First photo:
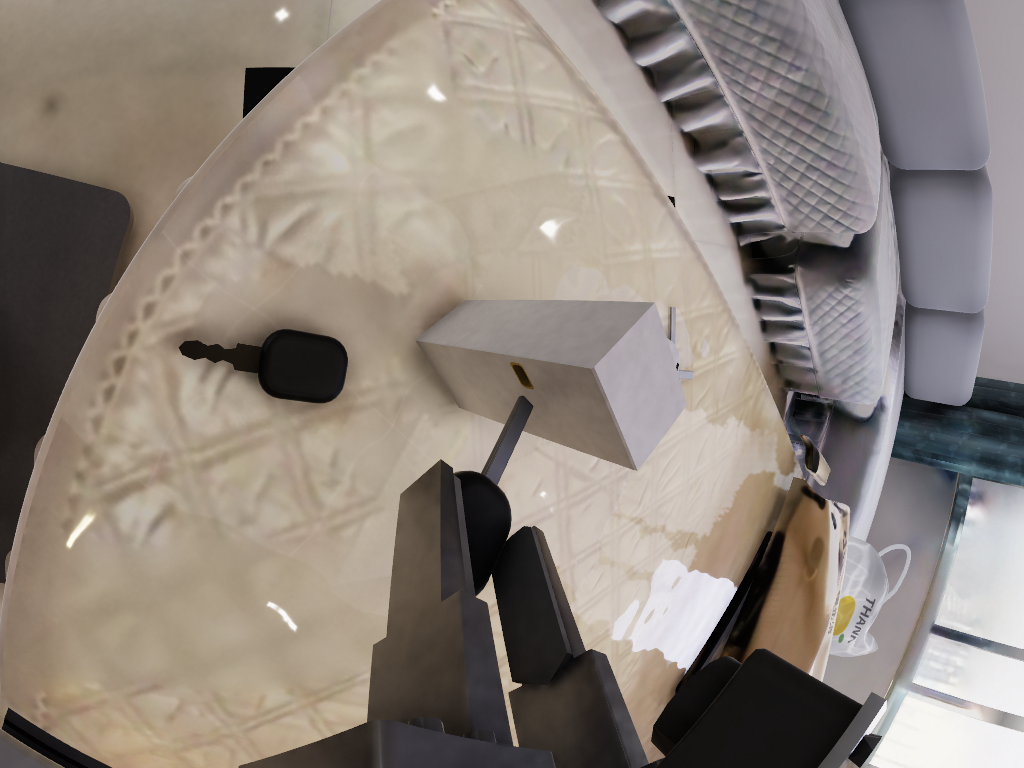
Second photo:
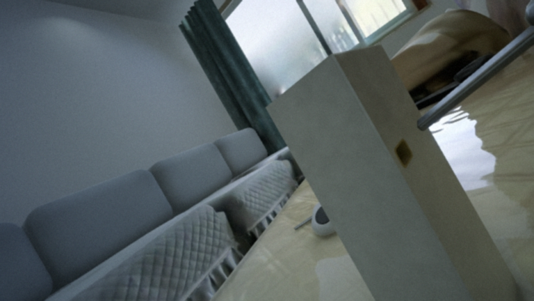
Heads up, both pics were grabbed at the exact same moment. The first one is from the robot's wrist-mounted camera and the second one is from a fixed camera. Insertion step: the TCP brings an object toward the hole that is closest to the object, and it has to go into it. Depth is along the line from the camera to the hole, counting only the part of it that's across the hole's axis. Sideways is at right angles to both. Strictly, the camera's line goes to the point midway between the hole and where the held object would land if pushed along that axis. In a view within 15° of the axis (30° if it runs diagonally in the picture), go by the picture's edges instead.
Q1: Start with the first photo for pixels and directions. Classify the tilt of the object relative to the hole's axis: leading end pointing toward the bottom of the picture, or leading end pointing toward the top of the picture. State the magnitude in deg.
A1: 17 degrees up
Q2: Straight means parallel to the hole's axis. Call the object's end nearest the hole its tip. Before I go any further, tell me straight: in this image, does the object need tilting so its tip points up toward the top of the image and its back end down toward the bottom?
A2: No
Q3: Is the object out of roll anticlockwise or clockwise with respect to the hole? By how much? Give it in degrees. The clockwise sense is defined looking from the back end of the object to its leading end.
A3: 9 degrees anticlockwise
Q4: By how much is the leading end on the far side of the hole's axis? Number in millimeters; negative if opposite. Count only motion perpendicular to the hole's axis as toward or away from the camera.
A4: -1
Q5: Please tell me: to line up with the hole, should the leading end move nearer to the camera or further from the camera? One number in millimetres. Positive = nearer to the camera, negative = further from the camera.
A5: -1
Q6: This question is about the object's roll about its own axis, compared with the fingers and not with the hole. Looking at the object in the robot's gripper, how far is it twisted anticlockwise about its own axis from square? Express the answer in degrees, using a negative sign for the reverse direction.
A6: -2
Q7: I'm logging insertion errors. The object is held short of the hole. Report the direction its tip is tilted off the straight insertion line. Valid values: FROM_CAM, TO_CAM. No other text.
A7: FROM_CAM
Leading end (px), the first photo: (526, 400)
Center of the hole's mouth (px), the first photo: (521, 375)
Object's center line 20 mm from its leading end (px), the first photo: (502, 452)
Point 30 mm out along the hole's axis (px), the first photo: (455, 438)
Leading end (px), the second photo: (419, 126)
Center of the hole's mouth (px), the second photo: (403, 152)
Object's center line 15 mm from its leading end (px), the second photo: (470, 85)
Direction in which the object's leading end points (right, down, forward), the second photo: [-0.47, 0.64, 0.61]
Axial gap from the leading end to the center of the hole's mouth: 5 mm
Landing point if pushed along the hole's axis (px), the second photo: (400, 133)
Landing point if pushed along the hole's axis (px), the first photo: (537, 390)
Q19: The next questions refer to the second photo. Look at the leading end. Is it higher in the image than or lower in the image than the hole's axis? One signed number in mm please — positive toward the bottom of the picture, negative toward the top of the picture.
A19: -6
